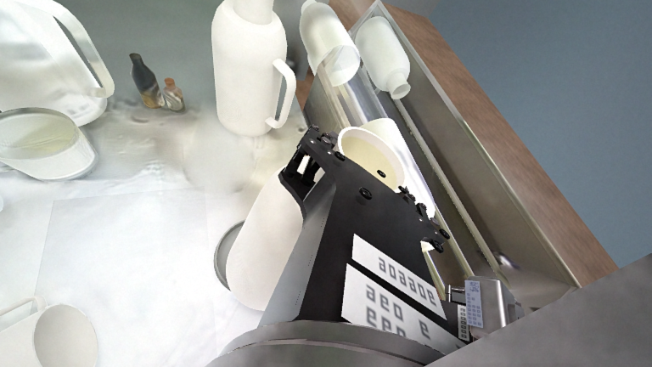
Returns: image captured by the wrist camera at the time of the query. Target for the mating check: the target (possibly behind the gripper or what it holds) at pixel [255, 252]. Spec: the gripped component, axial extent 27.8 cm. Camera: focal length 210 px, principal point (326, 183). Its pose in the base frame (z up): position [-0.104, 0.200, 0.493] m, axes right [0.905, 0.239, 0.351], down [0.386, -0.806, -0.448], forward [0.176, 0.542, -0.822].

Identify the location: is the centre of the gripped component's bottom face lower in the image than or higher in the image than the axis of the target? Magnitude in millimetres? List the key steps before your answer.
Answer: Lower end at (269, 264), target at (255, 252)
Gap along the axis ≈ 16.2 mm
Pushed straight on, it lands at (268, 265)
Its miss has a component of 12.8 px down in the image
Scale that way ≈ 0.62 px/mm
Offset = 12.8 / 0.62 = 20.6 mm
Answer: 20.6 mm lower

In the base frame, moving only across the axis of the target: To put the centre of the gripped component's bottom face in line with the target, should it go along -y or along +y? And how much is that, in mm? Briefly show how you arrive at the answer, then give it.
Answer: Move right ≈ -23.9 mm, along [0.97, 0.26, 0.00]
Move down in the image ≈ -20.7 mm, along [0.26, -0.97, 0.00]
y: -23.9 × 0.26 + -20.7 × -0.97 = 13.9 mm
Answer: 13.9 mm +y

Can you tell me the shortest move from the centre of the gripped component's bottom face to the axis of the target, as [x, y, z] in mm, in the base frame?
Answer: [-28.4, 13.9, 0.0]

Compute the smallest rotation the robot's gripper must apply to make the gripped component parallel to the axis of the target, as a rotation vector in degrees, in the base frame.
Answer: [10, -5, 0]

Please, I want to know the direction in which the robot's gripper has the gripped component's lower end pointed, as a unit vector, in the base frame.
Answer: [-0.09, -0.18, -0.98]

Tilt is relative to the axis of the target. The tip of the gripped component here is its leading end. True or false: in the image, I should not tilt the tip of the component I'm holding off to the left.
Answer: True

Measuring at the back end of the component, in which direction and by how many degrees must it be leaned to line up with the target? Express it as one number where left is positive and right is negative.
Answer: +7°

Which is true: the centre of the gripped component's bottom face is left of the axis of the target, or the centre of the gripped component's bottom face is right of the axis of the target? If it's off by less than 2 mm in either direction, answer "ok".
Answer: right

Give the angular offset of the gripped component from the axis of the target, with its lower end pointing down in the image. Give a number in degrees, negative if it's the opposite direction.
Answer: 9
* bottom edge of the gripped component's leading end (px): (265, 310)
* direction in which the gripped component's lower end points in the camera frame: [-0.46, 0.55, 0.69]
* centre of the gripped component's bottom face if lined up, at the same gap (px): (256, 250)
